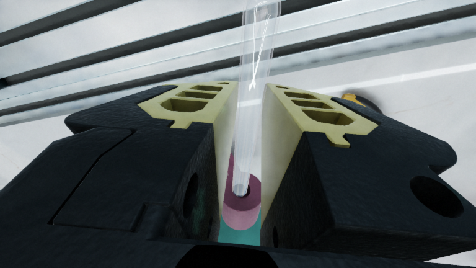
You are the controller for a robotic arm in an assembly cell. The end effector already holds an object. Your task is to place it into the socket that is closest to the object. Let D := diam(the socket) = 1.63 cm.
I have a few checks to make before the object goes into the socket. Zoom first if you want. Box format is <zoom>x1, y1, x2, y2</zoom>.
<zoom>190, 130, 290, 230</zoom>
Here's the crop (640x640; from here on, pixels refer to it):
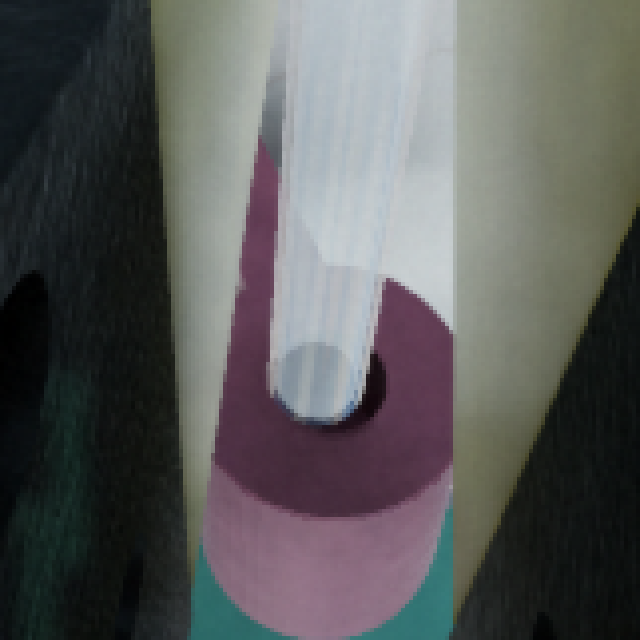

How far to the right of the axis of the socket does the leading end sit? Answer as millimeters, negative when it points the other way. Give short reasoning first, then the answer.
Leading end at (316, 380), socket at (331, 379)
Gap along the axis ≈ 2.0 mm
Pushed straight in, it lands at (315, 387)
Its miss has a component of 14.7 px to the left
Scale that way ≈ 6.86 px/mm
Offset = 14.7 / 6.86 = 2.1 mm
Answer: -2.1

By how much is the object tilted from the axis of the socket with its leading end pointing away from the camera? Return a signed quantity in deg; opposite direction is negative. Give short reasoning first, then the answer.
Leading end at (316, 380)
50 mm back along its center line: (340, 183)
If it were straight, that would be at (333, 153)
The difference has a component of 28.9 px nearer to the camera
At about 6.8 px/mm, that's 28.9 / 6.8 = 4.2 mm
Its back end leans asin(4.2 / 50) = 5° that way, so its leading end points further from the camera
Answer: 5

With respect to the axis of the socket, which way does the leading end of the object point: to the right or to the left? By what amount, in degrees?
Left, 1°

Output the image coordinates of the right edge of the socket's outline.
(387, 385)

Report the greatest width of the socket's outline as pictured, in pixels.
112 px

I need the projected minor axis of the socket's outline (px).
100 px

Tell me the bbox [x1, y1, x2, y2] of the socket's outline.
[275, 331, 386, 431]

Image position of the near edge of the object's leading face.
(312, 426)

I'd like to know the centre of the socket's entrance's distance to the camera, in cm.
17.6 cm
